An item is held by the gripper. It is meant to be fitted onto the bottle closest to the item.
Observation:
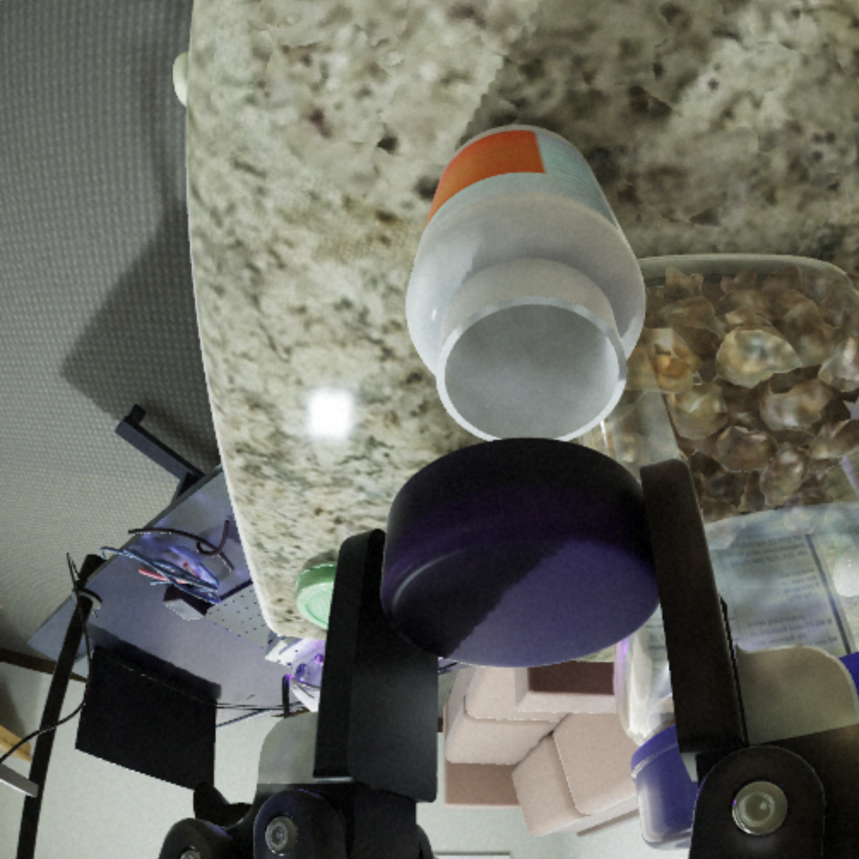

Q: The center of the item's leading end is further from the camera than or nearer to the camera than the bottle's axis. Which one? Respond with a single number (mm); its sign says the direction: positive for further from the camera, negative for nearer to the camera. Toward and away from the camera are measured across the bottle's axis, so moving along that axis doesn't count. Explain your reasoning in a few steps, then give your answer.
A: Leading end at (518,530), bottle at (532,379)
Gap along the axis ≈ 27.8 mm
Pushed straight on, it lands at (514,411)
Its miss has a component of 30.5 px further from the camera
Scale that way ≈ 4.24 px/mm
Offset = 30.5 / 4.24 = 7.2 mm
Answer: +7.2
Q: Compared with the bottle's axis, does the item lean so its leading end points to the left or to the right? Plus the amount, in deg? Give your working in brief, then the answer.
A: Leading end at (518,530)
10 mm back along its center line: (523,586)
If it were straight, that would be at (521,585)
The difference has a component of 1.8 px to the right
At about 7.0 px/mm, that's 1.8 / 7.0 = 0.3 mm
Its tail end leans asin(0.3 / 10) = 2° that way, so its leading end points to the left
Answer: Left, 2 degrees
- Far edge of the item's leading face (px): (524,595)
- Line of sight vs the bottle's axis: 37 degrees
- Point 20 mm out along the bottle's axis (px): (538,459)
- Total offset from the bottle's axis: 8.0 mm
